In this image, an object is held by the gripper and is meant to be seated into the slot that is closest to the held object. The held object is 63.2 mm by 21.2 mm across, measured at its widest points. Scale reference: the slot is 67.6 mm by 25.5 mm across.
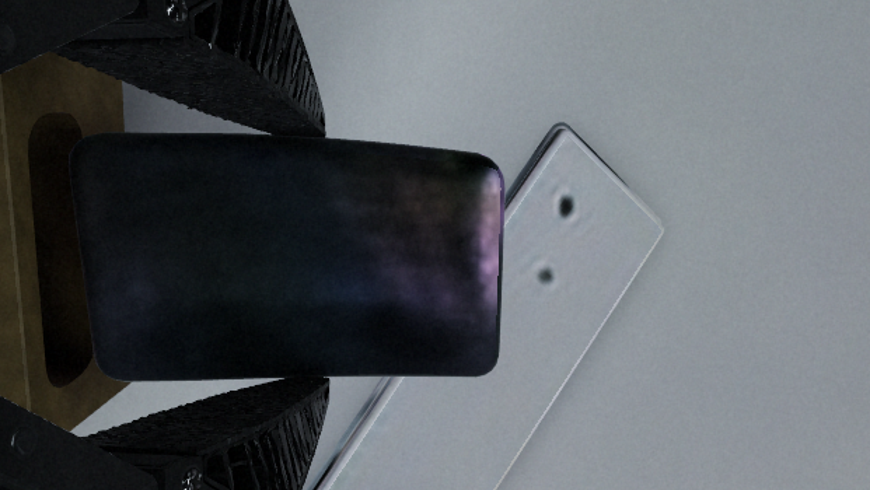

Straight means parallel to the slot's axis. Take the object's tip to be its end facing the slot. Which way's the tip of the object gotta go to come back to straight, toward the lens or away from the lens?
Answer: Away

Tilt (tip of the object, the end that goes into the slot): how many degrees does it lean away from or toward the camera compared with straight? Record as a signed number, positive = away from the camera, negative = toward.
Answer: -3°
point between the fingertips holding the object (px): (320, 260)
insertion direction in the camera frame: [-0.99, -0.08, -0.14]
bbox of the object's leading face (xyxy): [62, 144, 104, 360]
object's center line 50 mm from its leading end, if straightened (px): (292, 273)
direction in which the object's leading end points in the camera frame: [-0.98, 0.00, -0.19]
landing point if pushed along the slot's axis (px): (65, 254)
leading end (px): (84, 255)
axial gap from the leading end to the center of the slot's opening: 5 mm

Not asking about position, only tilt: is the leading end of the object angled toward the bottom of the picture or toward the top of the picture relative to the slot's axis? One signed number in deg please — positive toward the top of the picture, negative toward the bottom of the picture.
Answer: -4
